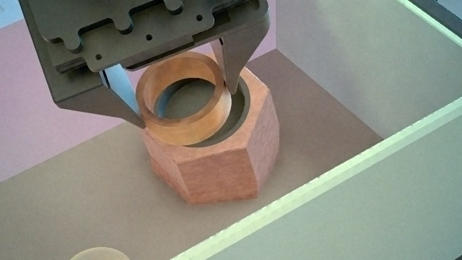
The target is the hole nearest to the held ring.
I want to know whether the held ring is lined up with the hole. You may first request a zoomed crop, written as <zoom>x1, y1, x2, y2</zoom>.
<zoom>50, 10, 300, 260</zoom>
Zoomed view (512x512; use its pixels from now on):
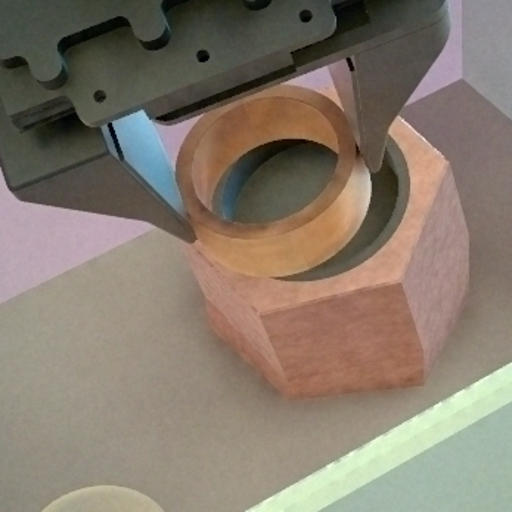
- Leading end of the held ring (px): [282, 199]
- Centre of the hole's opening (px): [310, 193]
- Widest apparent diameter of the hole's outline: 179 px
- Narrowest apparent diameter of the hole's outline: 148 px
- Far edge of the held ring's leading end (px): [256, 131]
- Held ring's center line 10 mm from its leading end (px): [271, 174]
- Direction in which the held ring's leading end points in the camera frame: [0.21, 0.53, 0.82]
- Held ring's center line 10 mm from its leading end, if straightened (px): [272, 175]
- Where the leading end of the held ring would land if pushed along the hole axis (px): [305, 261]
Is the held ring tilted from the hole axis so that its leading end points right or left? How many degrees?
Right, 1 deg
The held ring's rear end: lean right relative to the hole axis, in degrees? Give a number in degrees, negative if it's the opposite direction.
-1
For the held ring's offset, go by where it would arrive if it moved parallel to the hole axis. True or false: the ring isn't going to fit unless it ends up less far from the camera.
False
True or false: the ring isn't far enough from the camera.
True
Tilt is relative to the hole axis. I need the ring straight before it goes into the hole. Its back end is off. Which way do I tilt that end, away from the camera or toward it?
Toward the camera.
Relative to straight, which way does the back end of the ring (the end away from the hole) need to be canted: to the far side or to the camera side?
Camera side
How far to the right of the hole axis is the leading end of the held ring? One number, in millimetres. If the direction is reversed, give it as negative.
-6.5
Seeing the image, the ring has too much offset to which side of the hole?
The left
